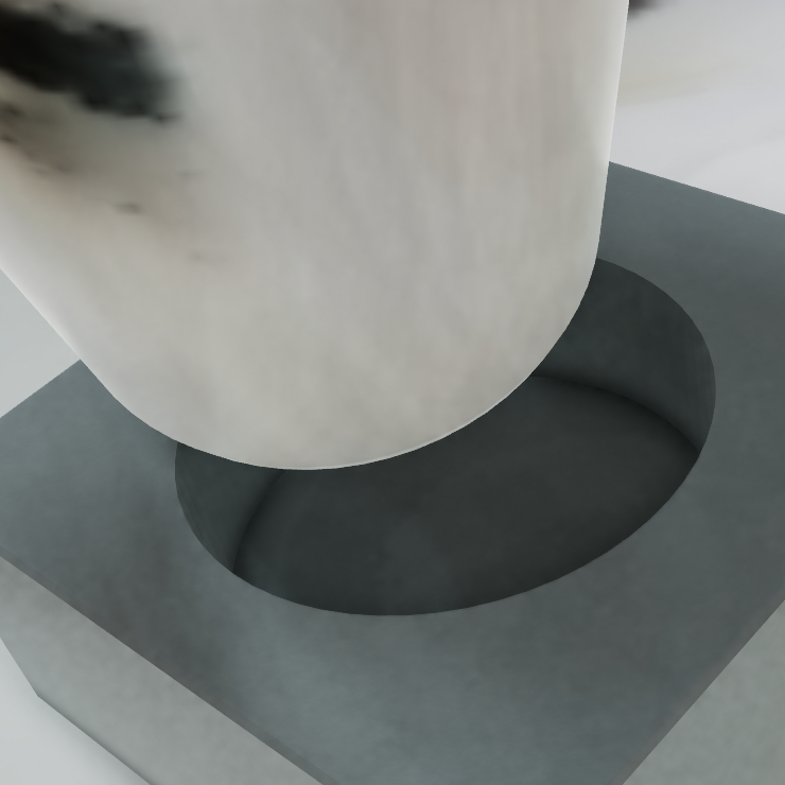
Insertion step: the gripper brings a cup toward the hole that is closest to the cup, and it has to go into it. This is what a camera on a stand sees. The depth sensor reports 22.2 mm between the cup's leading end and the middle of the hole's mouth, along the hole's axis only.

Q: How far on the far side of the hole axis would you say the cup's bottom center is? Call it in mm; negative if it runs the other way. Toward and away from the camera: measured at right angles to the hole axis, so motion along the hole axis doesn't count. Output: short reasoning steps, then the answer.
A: Bottom at (335, 254), hole at (438, 407)
Gap along the axis ≈ 22.2 mm
Pushed straight in, it lands at (374, 386)
Its miss has a component of 37.2 px further from the camera
Scale that way ≈ 4.59 px/mm
Offset = 37.2 / 4.59 = 8.1 mm
So: 8.1

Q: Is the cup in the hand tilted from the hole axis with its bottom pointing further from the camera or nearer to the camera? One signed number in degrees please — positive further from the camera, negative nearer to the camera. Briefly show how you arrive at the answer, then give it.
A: If it were straight, the cup would be seen about 57° from end-on
It's seen about 40° from end-on
Its top leans 57 - 40 = 17° nearer to the camera, so its bottom points further from the camera
So: 17

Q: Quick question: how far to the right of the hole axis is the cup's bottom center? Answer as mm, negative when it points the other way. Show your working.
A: Bottom at (335, 254), hole at (438, 407)
Gap along the axis ≈ 22.2 mm
Pushed straight in, it lands at (374, 386)
Its miss has a component of 56.7 px to the left
Scale that way ≈ 7.27 px/mm
Offset = 56.7 / 7.27 = 7.8 mm
So: -7.8
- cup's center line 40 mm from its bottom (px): (261, 14)
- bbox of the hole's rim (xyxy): [177, 244, 713, 614]
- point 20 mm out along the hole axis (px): (408, 287)
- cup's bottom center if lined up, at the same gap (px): (404, 273)
